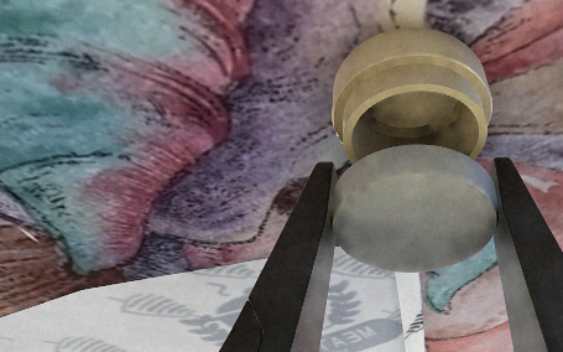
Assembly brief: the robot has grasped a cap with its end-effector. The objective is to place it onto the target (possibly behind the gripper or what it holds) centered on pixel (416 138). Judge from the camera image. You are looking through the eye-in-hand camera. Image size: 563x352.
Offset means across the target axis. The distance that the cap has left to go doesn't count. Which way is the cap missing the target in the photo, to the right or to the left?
It's missing it to the left.

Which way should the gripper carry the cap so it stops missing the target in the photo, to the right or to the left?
It should carry it to the right.

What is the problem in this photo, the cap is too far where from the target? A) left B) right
A

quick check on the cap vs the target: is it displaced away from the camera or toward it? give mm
away from the camera, 16 mm

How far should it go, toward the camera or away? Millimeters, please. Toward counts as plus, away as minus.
+16 mm

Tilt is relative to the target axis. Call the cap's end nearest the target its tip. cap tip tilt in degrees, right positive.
3

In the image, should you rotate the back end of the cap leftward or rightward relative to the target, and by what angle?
Rightward, 3°
